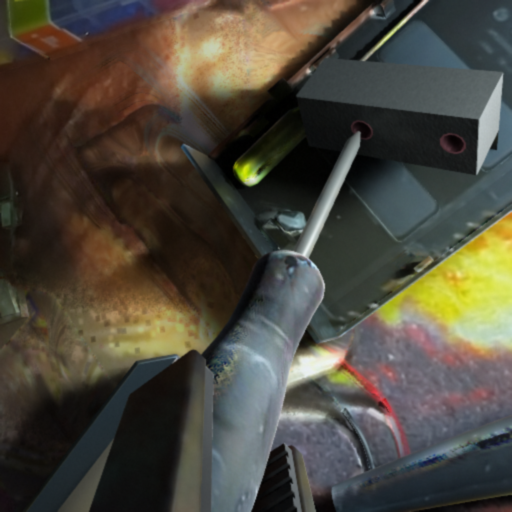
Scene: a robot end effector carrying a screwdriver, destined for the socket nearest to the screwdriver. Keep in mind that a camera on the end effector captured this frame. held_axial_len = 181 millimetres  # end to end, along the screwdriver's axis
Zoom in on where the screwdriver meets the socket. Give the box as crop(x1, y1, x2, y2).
crop(290, 110, 390, 210)
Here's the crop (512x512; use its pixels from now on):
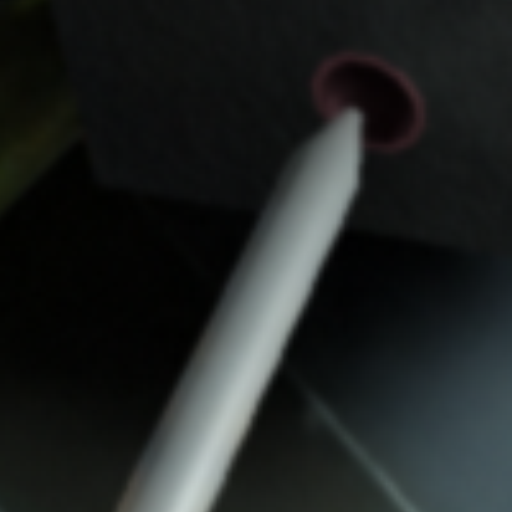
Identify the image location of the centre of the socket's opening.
[368, 103]
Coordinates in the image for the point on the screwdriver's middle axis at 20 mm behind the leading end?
[276, 265]
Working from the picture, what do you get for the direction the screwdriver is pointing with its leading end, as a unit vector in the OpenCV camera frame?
[0.39, -0.68, 0.62]
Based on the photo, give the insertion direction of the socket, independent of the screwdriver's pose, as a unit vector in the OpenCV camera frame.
[0.50, -0.74, 0.44]
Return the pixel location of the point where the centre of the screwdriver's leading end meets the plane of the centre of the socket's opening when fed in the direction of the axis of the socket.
[370, 86]
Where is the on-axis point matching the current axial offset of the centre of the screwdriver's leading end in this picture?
[348, 133]
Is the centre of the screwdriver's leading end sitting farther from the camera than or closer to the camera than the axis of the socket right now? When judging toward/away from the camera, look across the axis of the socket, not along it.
closer
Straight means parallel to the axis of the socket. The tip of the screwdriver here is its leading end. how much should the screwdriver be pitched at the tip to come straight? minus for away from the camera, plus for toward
+12°
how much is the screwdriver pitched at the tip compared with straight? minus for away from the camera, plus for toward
-12°
